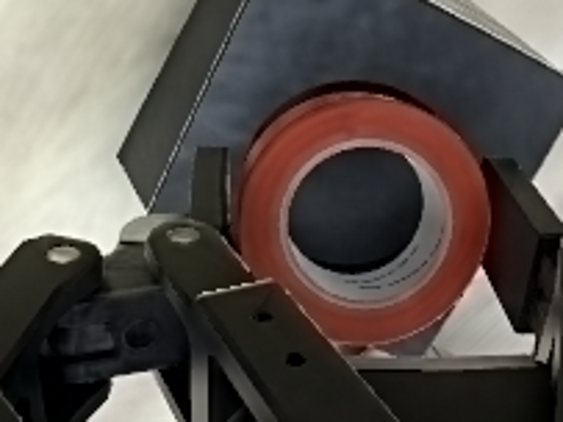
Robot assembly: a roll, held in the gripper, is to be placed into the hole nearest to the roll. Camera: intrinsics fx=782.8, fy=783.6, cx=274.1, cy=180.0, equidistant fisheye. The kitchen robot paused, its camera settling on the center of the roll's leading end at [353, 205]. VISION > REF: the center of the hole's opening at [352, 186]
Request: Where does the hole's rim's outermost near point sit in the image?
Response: [327, 81]

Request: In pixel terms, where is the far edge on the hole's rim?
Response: [374, 282]

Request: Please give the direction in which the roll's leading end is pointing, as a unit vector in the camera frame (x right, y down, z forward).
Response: [-0.05, -0.17, 0.98]

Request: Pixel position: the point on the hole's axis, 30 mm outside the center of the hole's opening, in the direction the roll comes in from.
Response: [364, 237]

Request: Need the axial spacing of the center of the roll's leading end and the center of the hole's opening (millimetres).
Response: 13.9 mm

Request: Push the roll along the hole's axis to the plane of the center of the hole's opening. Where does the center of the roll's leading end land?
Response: [348, 183]

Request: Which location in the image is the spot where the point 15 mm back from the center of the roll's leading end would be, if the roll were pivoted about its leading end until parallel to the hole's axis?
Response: [359, 232]

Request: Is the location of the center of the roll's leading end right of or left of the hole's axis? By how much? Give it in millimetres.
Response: Left, 0.8 mm

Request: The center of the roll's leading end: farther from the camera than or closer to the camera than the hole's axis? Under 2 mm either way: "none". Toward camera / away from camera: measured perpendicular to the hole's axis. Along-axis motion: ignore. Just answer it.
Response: none

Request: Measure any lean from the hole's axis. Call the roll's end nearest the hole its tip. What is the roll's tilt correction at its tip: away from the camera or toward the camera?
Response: The tip needs 9° toward the camera.

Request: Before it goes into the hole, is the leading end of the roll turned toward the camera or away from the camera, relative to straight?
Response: away

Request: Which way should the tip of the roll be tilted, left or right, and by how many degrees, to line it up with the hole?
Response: Right, 6 degrees

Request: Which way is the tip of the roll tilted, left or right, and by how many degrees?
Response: Left, 6 degrees

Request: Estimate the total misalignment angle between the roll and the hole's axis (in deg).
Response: 11 degrees
